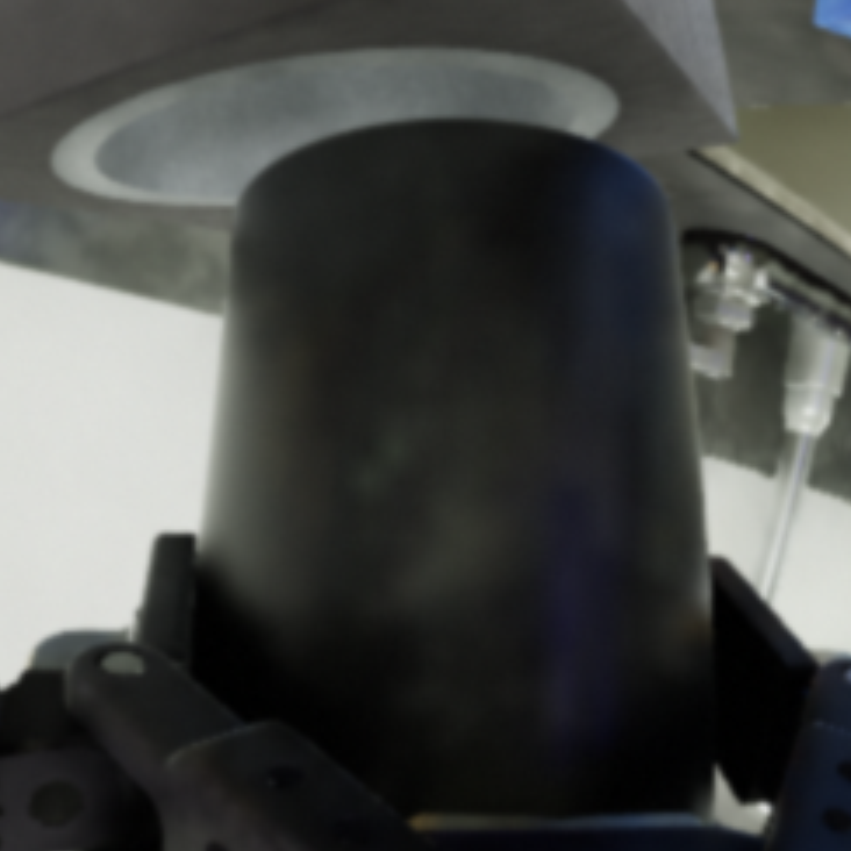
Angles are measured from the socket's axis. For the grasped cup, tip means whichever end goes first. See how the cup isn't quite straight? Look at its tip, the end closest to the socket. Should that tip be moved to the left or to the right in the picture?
Left

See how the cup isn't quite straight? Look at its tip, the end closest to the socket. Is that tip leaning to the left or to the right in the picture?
Right

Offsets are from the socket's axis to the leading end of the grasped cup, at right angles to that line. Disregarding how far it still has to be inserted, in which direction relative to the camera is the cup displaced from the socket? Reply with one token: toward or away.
away

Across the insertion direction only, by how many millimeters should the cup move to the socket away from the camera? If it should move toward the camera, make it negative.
-6 mm

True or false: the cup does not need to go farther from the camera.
True

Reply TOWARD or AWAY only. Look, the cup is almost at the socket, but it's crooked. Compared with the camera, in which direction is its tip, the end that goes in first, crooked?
AWAY

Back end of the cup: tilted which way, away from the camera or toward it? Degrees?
Toward the camera, 13.6°

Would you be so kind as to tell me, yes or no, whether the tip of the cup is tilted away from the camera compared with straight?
Yes

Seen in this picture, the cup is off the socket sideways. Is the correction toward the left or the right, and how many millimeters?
Toward the left, 17 mm

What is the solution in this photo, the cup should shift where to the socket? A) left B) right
A

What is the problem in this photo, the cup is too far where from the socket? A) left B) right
B
